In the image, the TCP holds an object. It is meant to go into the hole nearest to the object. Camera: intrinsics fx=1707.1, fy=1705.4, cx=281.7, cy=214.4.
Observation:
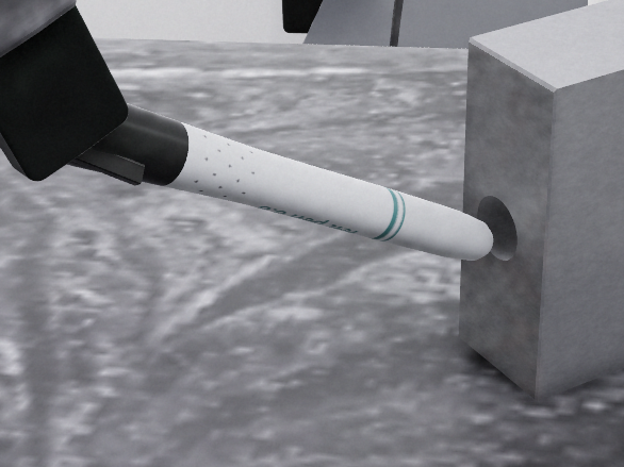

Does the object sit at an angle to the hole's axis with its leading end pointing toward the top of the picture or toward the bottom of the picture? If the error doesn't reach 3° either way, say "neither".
down
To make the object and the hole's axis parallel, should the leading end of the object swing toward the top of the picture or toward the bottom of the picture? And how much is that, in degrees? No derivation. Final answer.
up, 24°
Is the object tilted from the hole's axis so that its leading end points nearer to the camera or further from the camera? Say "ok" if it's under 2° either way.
further
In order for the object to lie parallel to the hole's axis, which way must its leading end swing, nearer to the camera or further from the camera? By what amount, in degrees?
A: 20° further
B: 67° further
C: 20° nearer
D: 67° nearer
C
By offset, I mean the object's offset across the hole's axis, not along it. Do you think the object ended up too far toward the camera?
No
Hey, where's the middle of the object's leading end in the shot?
[484, 243]
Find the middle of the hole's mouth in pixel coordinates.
[497, 228]
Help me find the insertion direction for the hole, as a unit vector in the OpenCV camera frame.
[0.87, -0.27, 0.42]
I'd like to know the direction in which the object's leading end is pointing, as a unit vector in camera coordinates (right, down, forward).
[0.75, 0.21, 0.63]
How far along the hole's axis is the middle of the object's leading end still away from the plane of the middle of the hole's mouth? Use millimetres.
3.3 mm
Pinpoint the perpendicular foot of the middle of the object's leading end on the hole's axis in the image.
[484, 232]
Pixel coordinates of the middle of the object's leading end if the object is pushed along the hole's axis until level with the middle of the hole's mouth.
[496, 239]
